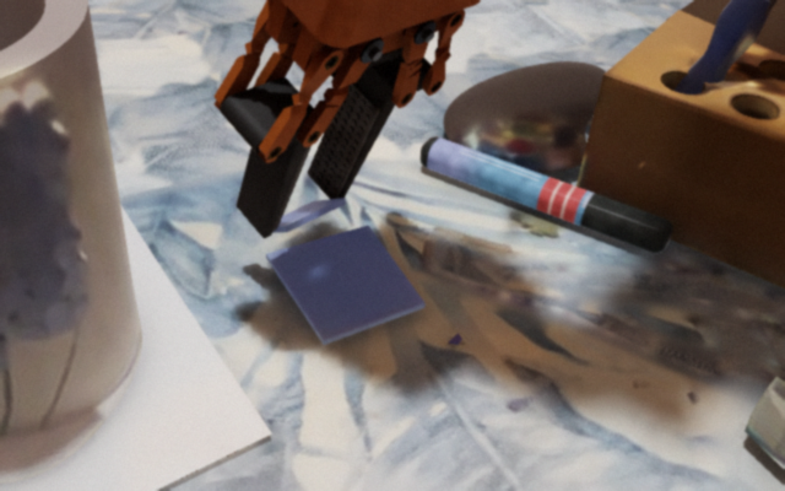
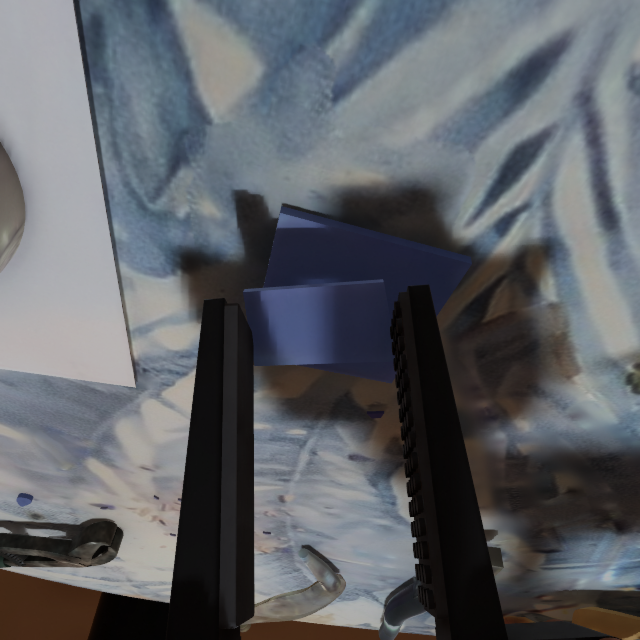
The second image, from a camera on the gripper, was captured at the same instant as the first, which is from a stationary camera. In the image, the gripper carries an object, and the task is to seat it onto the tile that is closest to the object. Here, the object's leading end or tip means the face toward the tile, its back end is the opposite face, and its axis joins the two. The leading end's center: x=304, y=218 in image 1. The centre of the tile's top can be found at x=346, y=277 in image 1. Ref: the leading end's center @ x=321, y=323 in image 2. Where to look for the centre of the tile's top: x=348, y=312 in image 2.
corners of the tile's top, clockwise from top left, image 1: x=265, y=253, x=366, y=222, x=430, y=301, x=322, y=341
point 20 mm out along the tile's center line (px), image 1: x=346, y=245
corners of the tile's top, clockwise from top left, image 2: x=279, y=212, x=475, y=258, x=397, y=385, x=246, y=355
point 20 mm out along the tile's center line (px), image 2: x=346, y=363
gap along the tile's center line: 25.1 mm
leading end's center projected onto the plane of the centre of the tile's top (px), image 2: x=327, y=256
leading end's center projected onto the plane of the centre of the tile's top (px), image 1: x=305, y=258
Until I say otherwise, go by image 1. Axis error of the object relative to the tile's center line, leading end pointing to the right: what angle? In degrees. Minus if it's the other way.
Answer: 17
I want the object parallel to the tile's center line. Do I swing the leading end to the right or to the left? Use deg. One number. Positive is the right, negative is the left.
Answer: -17
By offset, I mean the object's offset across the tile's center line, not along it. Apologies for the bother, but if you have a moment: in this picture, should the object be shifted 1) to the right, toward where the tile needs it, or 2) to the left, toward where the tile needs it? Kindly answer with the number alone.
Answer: 1
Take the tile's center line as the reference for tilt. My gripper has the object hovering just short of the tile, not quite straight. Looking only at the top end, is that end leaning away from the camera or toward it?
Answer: Away from the camera.
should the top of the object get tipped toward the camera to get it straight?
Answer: yes
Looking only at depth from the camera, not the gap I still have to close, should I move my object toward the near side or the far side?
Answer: Toward the near side.
